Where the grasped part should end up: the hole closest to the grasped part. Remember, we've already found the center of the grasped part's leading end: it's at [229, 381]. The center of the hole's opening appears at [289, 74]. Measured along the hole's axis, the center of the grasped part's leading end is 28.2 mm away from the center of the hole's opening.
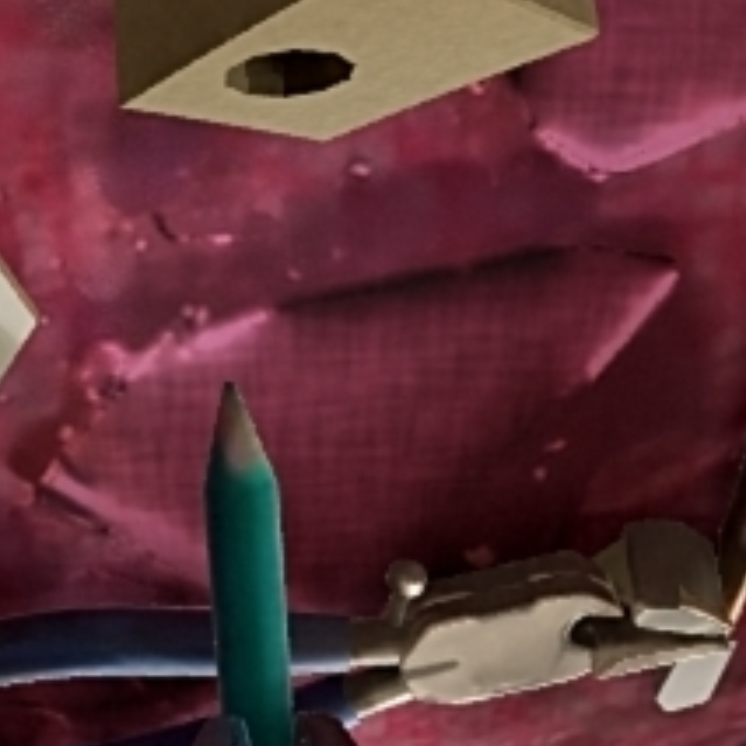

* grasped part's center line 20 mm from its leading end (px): [244, 600]

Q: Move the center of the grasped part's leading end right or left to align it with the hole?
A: right

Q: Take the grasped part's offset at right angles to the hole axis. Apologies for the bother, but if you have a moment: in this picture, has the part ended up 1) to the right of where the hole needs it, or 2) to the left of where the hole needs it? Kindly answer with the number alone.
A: 2
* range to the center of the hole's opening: 10.0 cm
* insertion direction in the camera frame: [-0.07, -1.00, -0.02]

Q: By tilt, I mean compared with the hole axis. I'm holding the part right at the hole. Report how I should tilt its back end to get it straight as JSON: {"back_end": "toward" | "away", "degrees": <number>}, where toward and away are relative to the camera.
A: {"back_end": "toward", "degrees": 3}

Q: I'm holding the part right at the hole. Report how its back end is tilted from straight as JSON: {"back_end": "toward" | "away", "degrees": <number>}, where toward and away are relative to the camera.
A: {"back_end": "away", "degrees": 3}

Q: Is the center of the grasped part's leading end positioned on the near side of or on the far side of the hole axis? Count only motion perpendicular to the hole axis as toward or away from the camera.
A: far side
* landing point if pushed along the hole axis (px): [209, 87]
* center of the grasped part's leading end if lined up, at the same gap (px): [313, 373]
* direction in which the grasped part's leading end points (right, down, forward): [-0.07, -1.00, -0.07]
